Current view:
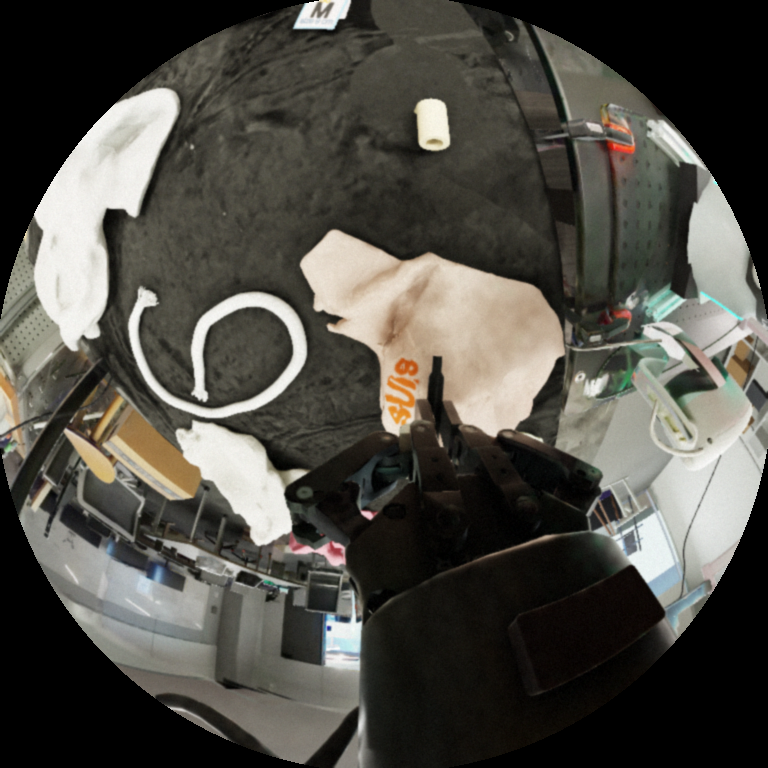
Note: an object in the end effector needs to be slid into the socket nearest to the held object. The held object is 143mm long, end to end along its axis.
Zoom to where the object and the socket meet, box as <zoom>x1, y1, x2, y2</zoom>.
<zoom>230, 80, 640, 490</zoom>
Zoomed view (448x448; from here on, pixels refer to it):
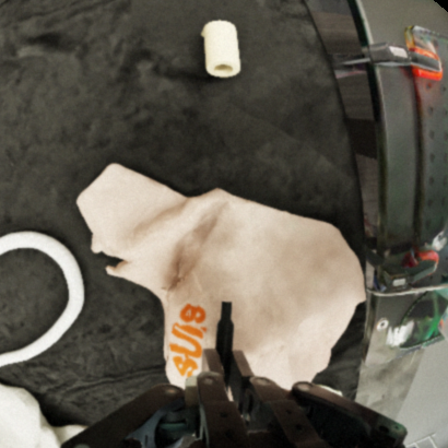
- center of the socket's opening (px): (223, 69)
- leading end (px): (226, 300)
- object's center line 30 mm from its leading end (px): (223, 352)
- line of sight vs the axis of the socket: 57°
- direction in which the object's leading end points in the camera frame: [0.01, -0.96, -0.27]
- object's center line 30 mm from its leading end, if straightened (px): (224, 351)
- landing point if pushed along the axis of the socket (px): (223, 64)

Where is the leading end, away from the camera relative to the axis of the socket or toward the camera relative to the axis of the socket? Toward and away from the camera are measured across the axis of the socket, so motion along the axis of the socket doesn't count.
toward

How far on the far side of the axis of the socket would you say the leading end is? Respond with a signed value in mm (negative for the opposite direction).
-6.3

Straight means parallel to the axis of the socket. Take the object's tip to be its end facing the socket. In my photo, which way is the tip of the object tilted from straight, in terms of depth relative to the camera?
Away from the camera

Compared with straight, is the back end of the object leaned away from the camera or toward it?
Toward the camera
